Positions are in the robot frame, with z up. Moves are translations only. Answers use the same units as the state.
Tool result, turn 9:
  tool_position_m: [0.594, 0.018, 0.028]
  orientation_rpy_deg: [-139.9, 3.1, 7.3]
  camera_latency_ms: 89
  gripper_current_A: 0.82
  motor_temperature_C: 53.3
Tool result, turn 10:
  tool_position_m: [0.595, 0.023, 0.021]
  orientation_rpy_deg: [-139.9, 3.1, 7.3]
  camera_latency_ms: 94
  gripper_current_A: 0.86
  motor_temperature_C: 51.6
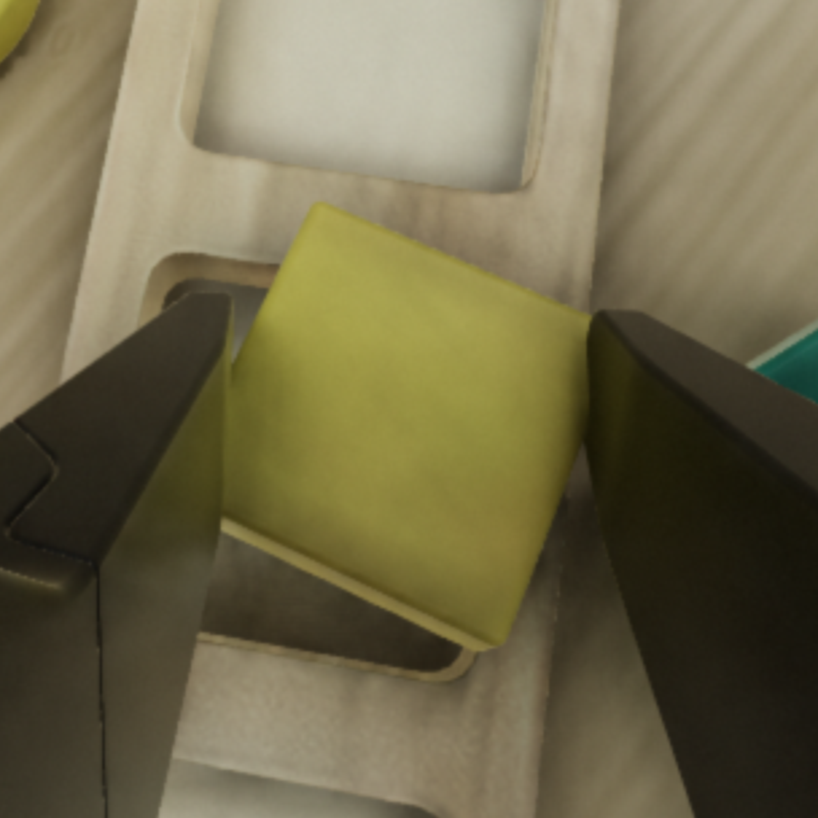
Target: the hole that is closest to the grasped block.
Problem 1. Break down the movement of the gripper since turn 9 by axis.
[0.001, 0.005, -0.007]

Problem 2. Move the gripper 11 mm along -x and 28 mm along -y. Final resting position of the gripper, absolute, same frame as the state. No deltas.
[0.584, -0.005, 0.021]
